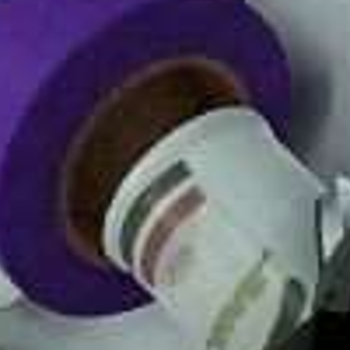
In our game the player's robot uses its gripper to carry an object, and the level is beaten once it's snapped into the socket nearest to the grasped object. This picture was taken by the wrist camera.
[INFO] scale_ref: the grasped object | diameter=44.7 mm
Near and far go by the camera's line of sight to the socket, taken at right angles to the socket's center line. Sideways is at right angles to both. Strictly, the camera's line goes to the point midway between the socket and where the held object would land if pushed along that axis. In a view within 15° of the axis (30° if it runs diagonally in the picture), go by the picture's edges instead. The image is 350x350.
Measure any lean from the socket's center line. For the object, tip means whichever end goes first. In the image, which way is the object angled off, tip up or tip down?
Tip up

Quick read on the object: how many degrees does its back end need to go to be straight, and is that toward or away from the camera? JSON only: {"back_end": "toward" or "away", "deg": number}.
{"back_end": "toward", "deg": 10.7}
